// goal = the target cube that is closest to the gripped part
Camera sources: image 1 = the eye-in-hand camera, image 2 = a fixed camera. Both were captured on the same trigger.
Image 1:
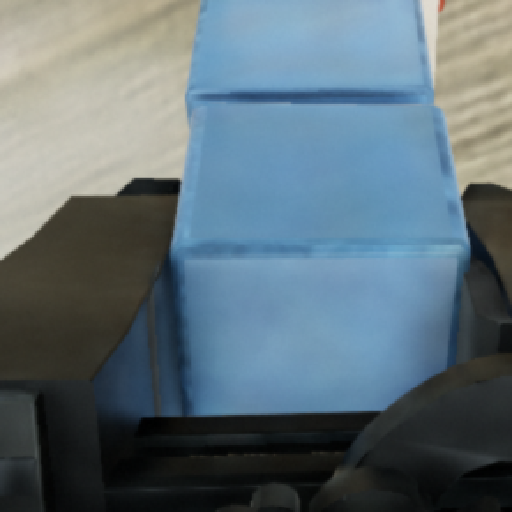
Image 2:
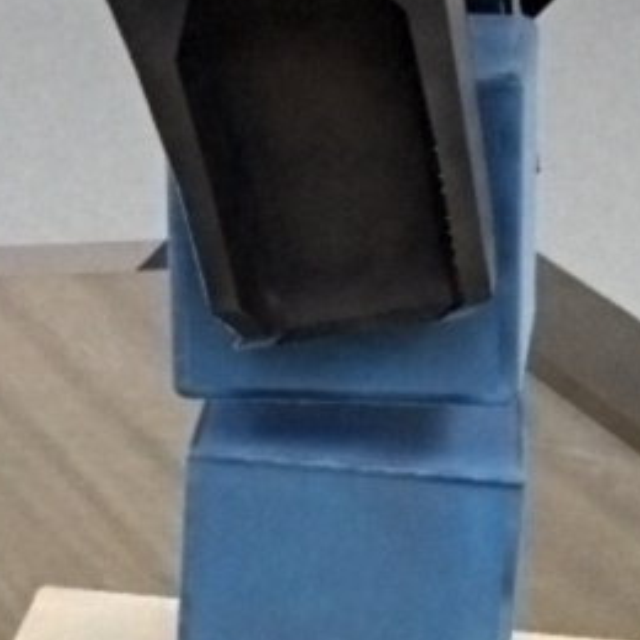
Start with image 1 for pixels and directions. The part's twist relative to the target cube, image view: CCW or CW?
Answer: CW

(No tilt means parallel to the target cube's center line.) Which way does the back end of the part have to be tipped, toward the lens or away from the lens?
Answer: Away from the lens

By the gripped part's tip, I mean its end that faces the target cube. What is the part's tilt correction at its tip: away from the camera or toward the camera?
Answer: The tip needs 4° toward the camera.

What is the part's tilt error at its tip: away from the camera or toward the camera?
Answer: The tip is off by 4° away from the camera.

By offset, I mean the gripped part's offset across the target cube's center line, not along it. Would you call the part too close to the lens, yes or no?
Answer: Yes

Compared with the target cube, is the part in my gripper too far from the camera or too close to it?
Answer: It's too close to the camera.
